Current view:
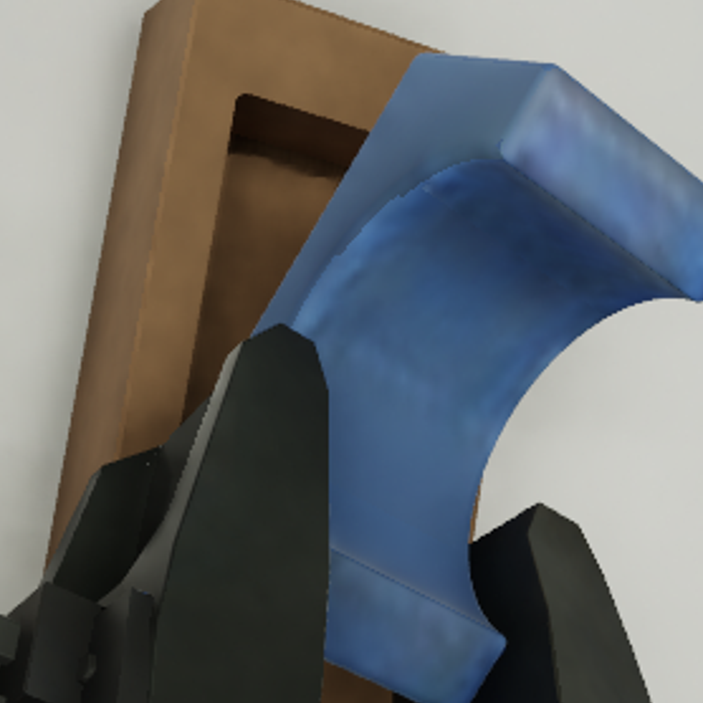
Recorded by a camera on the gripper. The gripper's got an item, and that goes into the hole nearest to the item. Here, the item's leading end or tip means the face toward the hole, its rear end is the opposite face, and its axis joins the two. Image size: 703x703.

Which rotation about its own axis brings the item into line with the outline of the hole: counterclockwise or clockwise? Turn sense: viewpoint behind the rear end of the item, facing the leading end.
counterclockwise

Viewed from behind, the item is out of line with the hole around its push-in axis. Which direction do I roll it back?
Counterclockwise

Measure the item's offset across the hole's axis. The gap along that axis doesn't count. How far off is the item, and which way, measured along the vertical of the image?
0.8 mm toward the top

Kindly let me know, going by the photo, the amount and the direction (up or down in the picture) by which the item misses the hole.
Up, 0.8 mm

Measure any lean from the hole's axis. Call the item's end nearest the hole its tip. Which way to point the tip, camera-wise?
Toward the camera.

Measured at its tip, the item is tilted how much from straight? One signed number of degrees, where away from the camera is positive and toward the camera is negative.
+4°

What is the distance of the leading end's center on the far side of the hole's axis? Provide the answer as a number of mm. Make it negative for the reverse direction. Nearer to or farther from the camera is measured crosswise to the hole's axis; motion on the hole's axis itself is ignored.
0.4

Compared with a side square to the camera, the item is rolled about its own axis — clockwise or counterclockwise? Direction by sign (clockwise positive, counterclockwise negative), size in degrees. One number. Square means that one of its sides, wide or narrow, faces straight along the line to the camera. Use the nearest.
4

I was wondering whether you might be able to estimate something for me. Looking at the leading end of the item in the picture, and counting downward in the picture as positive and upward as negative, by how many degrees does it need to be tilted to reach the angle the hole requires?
+16°

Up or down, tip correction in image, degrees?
Down 16°
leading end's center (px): (380,347)
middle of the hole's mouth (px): (313,364)
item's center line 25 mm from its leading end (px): (484,400)
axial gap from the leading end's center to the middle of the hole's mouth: 17.8 mm
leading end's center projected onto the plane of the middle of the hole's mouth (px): (315,358)
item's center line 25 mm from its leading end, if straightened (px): (493,329)
